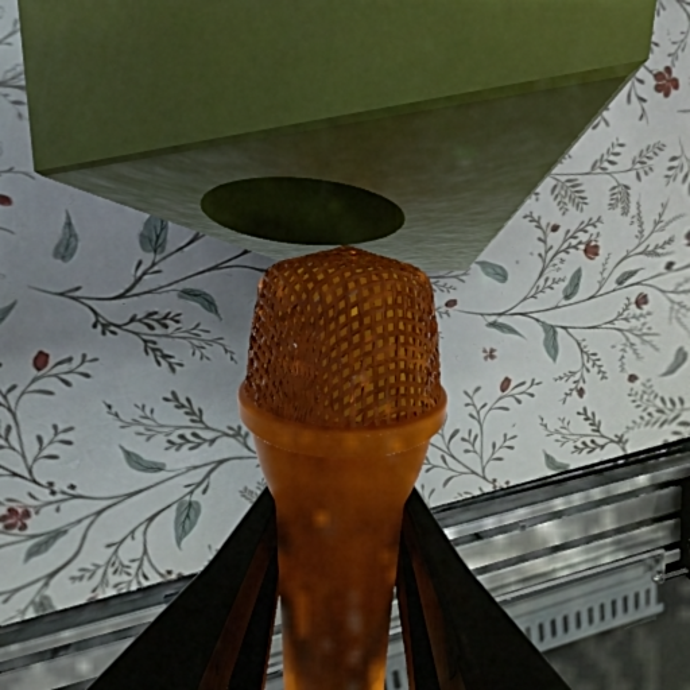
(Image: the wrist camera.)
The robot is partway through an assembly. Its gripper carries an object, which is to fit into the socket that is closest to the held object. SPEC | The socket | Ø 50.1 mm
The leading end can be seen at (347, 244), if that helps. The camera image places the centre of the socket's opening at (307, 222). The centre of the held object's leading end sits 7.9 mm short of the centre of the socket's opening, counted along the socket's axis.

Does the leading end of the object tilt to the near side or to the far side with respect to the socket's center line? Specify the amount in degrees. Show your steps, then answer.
If it were straight, the object would be seen about 77° from end-on
It's seen about 83° from end-on
Its tail end leans 83 - 77 = 6° to the far side, so its leading end points to the near side
Answer: near side, 6°
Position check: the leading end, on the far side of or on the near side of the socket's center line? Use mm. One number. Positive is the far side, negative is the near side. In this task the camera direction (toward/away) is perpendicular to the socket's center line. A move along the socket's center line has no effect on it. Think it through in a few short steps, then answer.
Leading end at (347, 244), socket at (307, 222)
Gap along the axis ≈ 7.9 mm
Pushed straight in, it lands at (348, 208)
Its miss has a component of 16.4 px to the near side
Scale that way ≈ 1.39 px/mm
Offset = 16.4 / 1.39 = 11.8 mm
Answer: -11.8
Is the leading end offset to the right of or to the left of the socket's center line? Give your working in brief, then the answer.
Leading end at (347, 244), socket at (307, 222)
Gap along the axis ≈ 7.9 mm
Pushed straight in, it lands at (348, 208)
Its miss has a component of 39.9 px right
Scale that way ≈ 4.13 px/mm
Offset = 39.9 / 4.13 = 9.7 mm
Answer: right
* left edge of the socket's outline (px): (208, 217)
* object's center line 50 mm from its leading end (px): (341, 442)
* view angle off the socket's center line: 73°
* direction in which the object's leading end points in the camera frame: [0.03, -0.97, -0.22]
